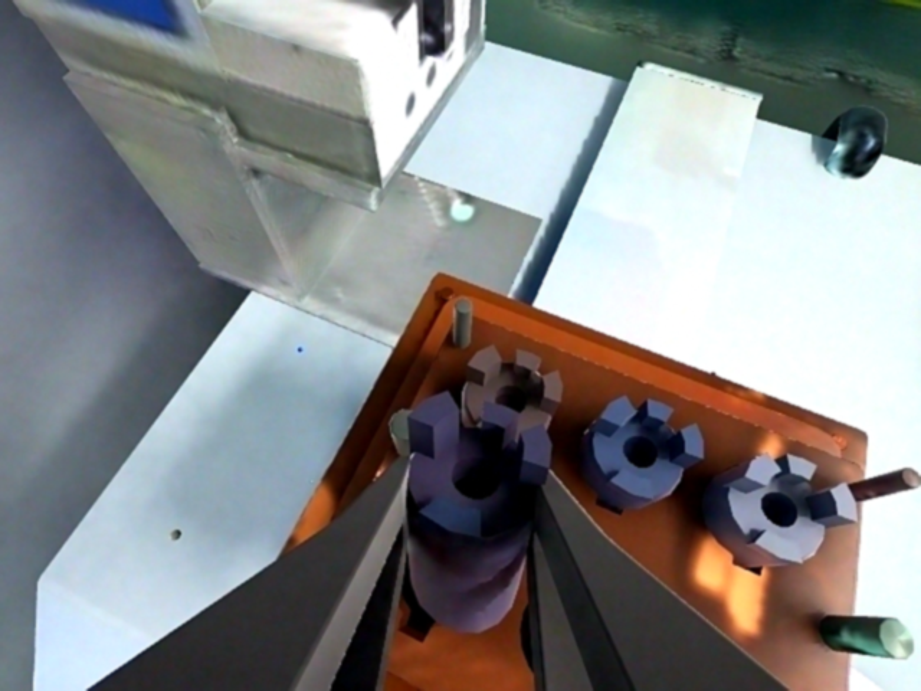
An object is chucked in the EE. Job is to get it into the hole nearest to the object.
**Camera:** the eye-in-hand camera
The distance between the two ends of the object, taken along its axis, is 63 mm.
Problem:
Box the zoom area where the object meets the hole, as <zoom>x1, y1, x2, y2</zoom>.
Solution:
<zoom>310, 331, 670, 691</zoom>
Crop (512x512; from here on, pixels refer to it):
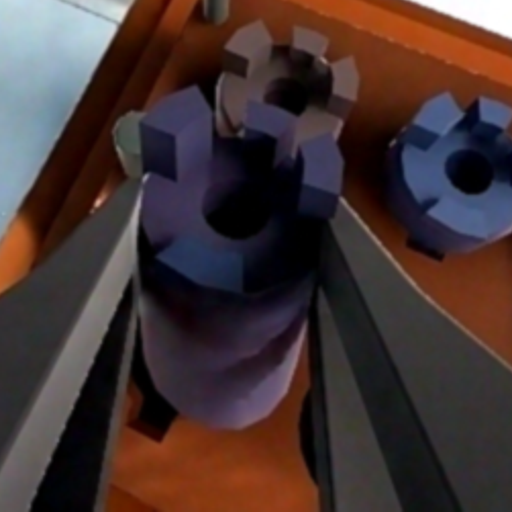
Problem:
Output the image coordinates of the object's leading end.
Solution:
[220, 350]
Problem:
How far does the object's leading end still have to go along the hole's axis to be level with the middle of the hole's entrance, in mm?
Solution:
Can't tell exactly from nearly end-on: about 3 to 20 mm. A look from the side would settle it.
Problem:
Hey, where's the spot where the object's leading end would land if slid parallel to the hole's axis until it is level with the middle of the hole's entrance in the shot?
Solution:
[219, 352]
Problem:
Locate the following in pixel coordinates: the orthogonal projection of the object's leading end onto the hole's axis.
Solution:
[175, 347]
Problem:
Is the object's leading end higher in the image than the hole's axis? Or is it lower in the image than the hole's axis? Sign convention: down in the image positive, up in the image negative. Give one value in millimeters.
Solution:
0
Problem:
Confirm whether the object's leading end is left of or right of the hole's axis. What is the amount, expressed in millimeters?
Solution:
right, 9 mm
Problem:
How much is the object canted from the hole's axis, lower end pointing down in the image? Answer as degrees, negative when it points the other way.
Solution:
+20
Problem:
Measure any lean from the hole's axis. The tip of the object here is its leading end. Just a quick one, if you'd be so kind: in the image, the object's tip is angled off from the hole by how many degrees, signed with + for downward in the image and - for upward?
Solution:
+20°
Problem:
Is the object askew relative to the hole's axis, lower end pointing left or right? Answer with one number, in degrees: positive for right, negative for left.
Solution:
-1
